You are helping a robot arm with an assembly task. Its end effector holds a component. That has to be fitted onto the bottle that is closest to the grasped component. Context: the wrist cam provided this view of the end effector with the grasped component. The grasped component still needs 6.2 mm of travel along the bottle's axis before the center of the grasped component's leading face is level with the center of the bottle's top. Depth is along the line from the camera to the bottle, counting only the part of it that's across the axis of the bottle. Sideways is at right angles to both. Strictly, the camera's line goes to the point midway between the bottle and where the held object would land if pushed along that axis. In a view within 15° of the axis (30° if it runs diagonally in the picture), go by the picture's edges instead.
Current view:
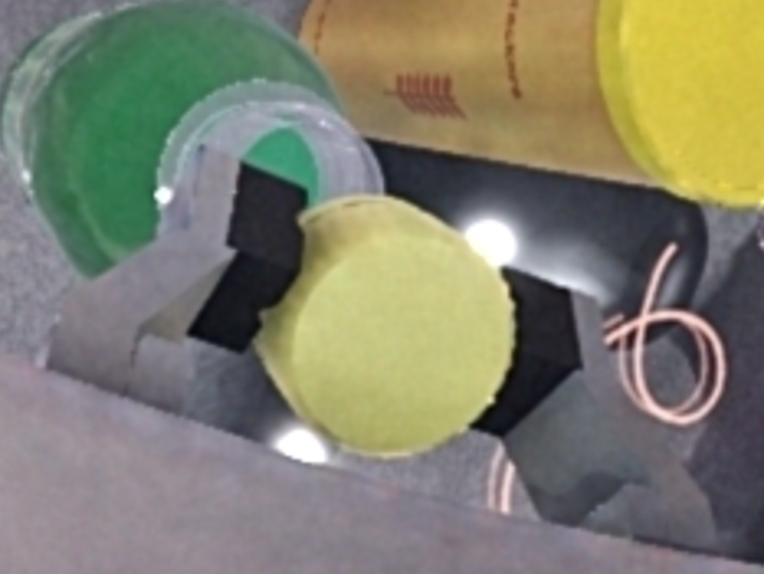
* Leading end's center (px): (362, 307)
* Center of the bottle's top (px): (301, 203)
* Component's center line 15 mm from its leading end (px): (394, 337)
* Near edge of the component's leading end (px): (262, 258)
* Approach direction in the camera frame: [-0.43, 0.03, 0.90]
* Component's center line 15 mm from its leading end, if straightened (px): (408, 332)
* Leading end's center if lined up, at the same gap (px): (316, 209)
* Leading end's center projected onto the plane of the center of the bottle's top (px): (345, 297)
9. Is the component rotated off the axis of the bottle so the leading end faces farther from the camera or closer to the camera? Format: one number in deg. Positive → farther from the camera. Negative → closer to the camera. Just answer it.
6
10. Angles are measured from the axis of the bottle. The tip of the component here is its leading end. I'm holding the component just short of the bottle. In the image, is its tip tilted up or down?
Up
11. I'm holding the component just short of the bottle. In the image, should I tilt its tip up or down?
Down
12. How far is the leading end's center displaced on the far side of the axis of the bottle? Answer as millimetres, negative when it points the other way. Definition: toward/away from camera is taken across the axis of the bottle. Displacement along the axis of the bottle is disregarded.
12.3
